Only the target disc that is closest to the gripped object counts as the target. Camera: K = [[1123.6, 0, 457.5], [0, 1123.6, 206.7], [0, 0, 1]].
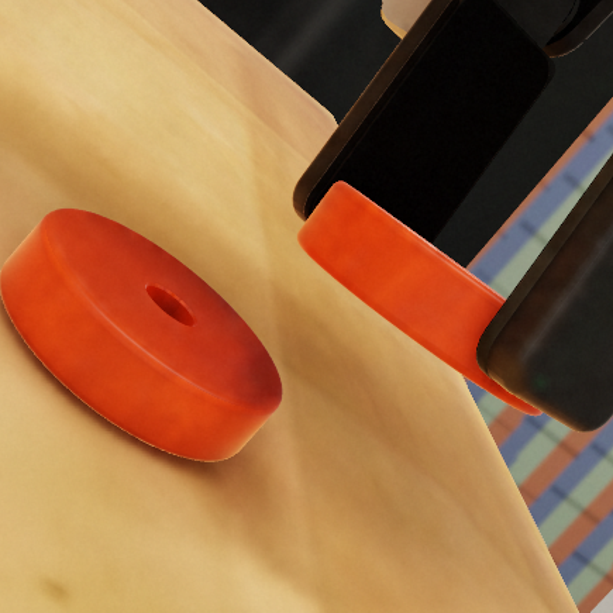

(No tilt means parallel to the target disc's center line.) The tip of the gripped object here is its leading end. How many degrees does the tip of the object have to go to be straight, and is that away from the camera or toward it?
7°, away from the camera
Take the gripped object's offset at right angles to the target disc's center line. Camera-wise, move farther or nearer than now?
Farther
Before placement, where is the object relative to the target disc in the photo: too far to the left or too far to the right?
It's too far to the right.
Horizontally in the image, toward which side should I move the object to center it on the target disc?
The left.
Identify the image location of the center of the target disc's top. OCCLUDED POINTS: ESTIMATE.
(171,304)
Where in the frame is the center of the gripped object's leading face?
(416,327)
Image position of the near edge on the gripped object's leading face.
(418,345)
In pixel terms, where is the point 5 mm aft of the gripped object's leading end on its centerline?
(440,294)
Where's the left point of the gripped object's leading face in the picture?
(293,238)
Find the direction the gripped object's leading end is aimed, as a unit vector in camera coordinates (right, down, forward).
[-0.59, 0.81, -0.03]
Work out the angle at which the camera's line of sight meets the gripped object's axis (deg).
86
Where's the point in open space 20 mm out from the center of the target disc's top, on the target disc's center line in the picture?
(276,185)
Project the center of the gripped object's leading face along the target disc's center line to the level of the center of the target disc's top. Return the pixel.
(315,437)
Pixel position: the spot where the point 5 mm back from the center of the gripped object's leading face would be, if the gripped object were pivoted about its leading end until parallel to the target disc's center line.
(443,297)
